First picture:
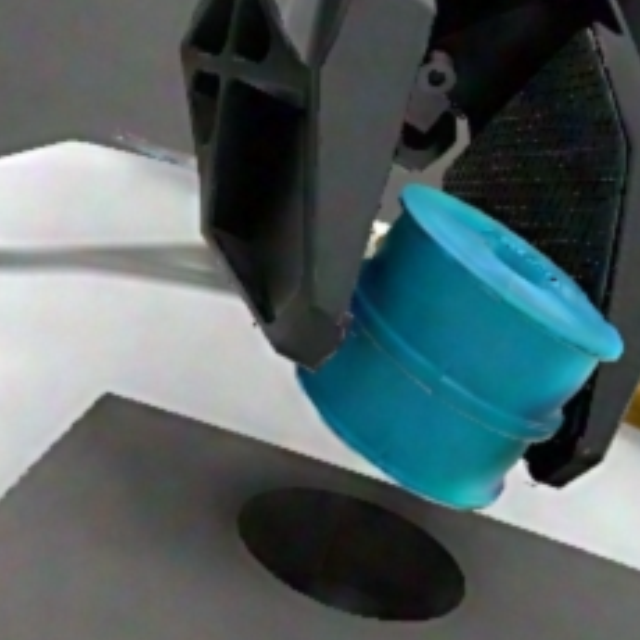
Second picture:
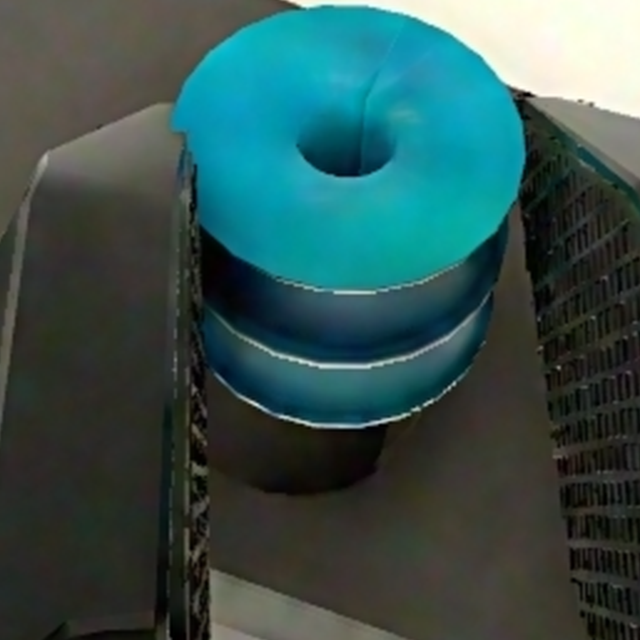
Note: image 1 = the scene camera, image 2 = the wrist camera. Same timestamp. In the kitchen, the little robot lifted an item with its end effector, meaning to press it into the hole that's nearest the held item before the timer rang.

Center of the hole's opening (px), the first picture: x=353, y=548
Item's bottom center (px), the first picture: x=400, y=419
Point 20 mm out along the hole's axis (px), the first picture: x=429, y=339
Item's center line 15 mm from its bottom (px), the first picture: x=507, y=277
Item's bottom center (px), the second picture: x=335, y=287
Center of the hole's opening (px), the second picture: x=289, y=349
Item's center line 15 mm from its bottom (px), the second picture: x=345, y=149
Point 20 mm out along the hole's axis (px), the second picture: x=366, y=245
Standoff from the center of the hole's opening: 13 mm
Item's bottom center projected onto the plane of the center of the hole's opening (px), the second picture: x=289, y=349
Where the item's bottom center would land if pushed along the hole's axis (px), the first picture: x=353, y=548
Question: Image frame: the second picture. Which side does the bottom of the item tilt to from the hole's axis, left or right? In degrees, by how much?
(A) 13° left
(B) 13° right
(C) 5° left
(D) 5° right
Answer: B
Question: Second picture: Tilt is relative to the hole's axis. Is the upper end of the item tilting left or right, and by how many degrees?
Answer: Left, 13 degrees
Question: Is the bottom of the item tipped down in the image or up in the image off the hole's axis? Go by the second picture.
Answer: Down
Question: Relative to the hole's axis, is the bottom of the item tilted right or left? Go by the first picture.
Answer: Left
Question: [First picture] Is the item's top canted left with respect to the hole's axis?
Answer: No
